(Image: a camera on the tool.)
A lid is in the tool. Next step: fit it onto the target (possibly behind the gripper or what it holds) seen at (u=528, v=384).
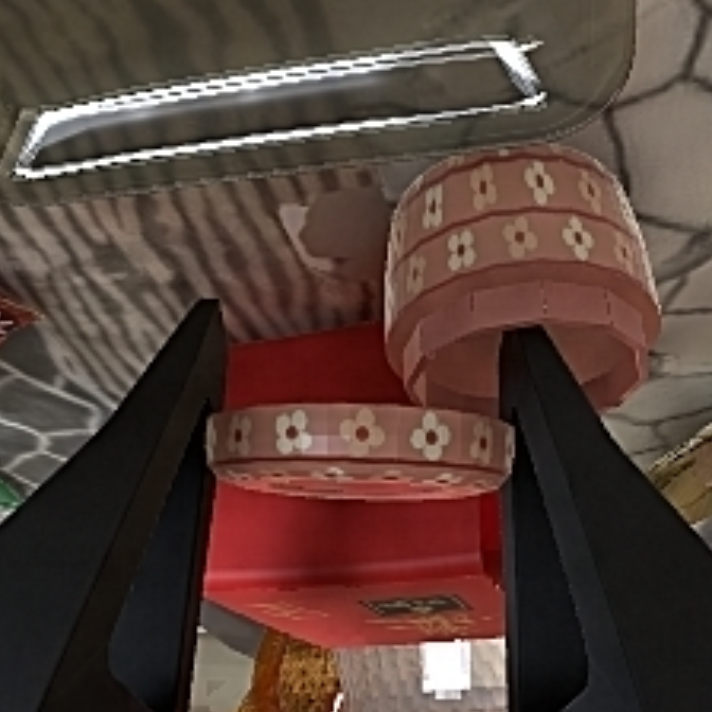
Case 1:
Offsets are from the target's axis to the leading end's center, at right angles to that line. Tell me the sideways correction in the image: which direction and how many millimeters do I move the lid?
Right, 26.1 mm
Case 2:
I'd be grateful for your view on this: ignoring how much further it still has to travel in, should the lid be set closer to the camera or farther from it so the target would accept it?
farther
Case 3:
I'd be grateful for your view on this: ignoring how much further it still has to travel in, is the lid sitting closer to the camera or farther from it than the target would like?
closer
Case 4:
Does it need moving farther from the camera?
Yes.
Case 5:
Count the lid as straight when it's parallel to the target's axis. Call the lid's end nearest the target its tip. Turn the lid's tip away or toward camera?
away
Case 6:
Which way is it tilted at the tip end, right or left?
right
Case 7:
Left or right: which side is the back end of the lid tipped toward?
Left
